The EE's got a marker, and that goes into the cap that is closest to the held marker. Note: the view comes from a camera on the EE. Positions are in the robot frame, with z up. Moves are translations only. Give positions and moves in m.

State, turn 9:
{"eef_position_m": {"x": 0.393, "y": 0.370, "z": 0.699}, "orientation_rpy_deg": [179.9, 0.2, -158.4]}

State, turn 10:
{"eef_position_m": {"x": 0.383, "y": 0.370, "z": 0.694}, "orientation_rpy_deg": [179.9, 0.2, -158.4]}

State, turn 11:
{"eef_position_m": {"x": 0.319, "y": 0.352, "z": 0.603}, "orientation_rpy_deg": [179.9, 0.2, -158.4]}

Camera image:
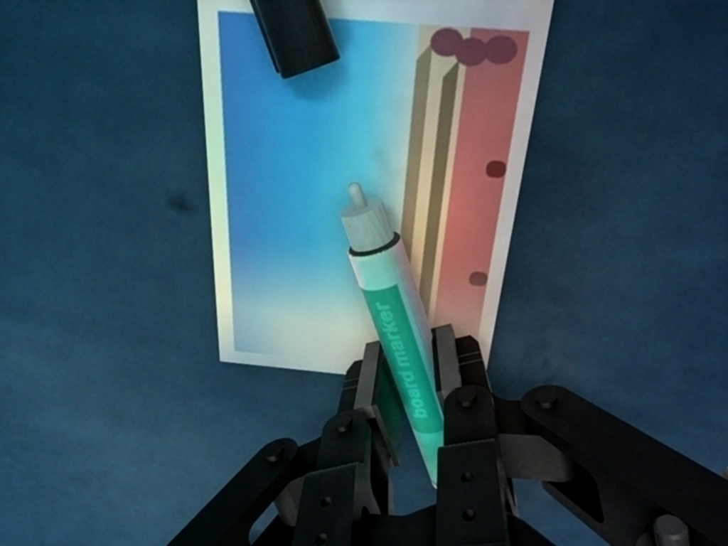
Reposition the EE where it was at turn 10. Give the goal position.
{"x": 0.383, "y": 0.370, "z": 0.694}

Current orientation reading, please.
[179.9, 0.2, -158.4]
